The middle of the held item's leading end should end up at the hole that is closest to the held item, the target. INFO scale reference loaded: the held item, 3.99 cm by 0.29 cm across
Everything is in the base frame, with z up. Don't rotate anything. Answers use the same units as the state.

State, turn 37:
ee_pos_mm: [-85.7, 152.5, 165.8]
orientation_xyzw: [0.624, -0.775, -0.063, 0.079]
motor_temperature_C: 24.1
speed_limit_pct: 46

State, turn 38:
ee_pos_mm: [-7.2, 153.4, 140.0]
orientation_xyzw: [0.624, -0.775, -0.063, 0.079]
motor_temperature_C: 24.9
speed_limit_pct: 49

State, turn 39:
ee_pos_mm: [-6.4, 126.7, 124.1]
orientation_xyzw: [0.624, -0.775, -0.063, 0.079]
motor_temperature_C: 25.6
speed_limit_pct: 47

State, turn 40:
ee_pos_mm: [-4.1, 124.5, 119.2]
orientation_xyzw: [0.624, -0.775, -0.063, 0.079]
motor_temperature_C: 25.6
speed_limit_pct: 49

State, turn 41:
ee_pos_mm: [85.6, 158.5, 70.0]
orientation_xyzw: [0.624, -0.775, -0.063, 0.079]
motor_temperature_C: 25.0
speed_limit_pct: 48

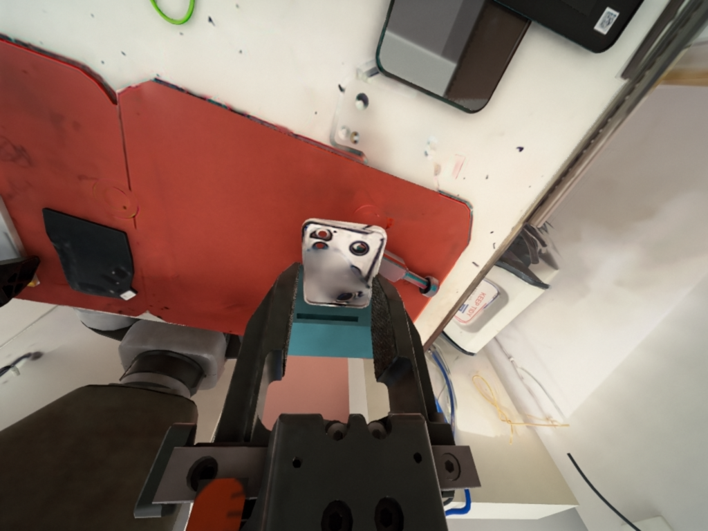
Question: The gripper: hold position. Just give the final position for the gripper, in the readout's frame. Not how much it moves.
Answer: [85.6, 158.5, 70.0]
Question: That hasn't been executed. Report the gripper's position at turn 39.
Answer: [-6.4, 126.7, 124.1]
